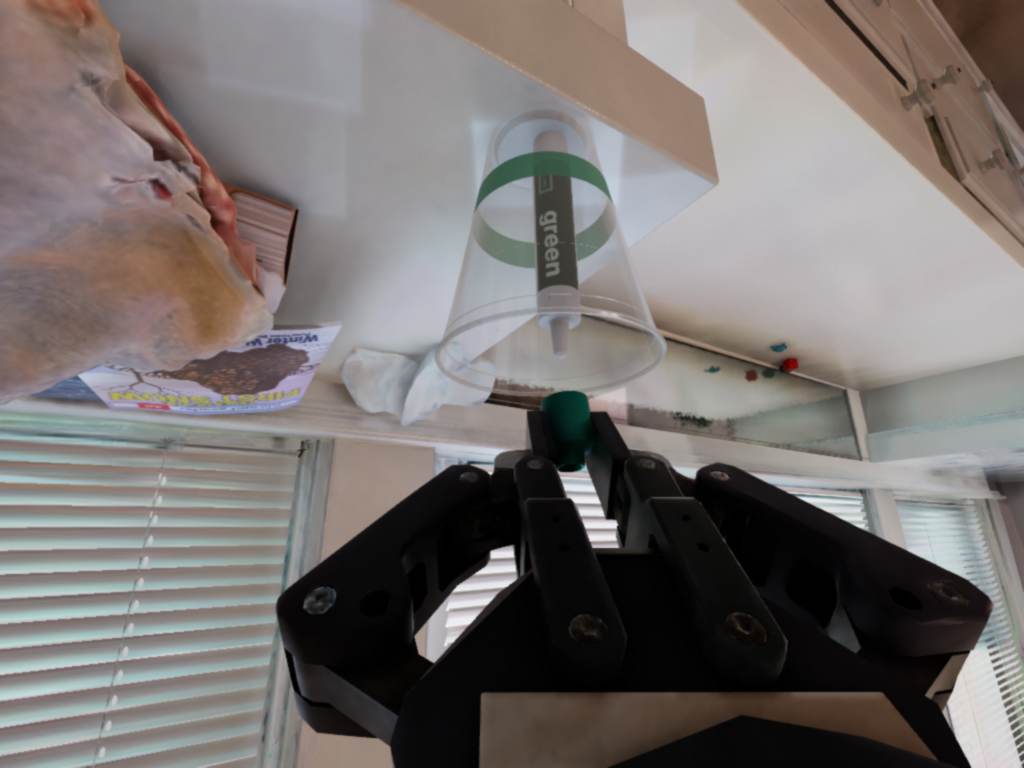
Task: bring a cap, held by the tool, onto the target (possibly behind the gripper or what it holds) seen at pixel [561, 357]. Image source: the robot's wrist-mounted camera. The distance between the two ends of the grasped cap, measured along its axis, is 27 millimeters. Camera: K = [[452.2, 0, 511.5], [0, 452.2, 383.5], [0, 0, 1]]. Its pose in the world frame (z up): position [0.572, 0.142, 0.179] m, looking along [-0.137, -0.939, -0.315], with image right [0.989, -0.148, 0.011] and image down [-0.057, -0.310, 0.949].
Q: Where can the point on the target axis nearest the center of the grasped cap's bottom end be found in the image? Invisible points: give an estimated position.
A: (563, 401)
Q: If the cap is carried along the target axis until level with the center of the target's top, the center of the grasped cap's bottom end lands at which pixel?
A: (561, 356)
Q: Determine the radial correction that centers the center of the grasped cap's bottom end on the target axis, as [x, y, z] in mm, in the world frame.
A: [-0.3, -0.3, 0.0]
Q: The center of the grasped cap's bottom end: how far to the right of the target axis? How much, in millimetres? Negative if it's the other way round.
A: 0
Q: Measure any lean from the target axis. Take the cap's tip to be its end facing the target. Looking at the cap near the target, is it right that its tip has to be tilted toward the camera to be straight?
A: Yes
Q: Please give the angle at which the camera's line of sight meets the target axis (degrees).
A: 68
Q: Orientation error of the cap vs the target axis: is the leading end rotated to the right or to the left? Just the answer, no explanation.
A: Left
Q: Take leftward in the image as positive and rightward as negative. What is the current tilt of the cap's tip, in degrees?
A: 2°
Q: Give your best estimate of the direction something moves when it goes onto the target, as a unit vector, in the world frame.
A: [0.00, 0.00, -1.00]
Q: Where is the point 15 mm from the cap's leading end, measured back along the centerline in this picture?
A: (567, 436)
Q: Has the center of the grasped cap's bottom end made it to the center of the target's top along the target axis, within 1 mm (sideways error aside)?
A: No
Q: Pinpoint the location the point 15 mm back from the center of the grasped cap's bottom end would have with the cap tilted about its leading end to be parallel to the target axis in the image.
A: (565, 439)
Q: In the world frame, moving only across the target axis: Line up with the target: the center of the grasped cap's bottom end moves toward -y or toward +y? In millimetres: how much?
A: 0 mm
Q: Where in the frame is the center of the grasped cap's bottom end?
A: (563, 400)
